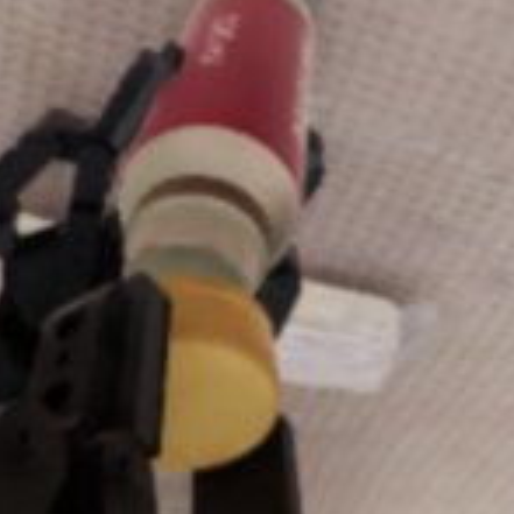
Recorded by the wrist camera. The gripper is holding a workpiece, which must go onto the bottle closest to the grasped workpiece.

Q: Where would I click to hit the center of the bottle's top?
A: [187, 292]

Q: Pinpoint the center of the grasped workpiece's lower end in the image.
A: [181, 345]

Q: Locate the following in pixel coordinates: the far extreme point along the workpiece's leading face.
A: [167, 406]

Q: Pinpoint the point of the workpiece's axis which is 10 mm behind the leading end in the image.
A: [182, 381]

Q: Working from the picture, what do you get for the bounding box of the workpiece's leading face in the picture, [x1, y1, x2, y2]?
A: [88, 274, 273, 407]

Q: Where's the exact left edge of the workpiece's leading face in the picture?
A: [88, 336]

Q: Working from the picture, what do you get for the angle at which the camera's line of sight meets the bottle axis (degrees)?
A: 43

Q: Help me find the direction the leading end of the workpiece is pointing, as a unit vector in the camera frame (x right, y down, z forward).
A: [-0.06, -0.56, 0.83]

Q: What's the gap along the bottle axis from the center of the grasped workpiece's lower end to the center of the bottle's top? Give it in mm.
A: 25.3 mm

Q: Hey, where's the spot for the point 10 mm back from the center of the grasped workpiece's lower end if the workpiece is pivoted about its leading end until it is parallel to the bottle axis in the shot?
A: [173, 380]

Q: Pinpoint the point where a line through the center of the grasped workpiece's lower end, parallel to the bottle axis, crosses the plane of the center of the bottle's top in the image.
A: [198, 270]

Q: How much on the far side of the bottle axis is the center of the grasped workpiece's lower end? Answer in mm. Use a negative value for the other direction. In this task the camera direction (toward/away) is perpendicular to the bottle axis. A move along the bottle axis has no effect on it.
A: -8.1

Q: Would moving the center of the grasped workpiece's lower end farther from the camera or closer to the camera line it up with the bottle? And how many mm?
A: 8.1 mm farther

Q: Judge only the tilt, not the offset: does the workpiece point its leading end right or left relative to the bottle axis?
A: Left

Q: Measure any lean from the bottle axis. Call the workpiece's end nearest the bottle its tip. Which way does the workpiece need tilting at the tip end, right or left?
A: Right

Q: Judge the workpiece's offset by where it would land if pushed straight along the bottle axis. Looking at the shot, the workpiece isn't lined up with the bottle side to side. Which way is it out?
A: Right

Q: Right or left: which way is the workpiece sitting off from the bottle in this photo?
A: right
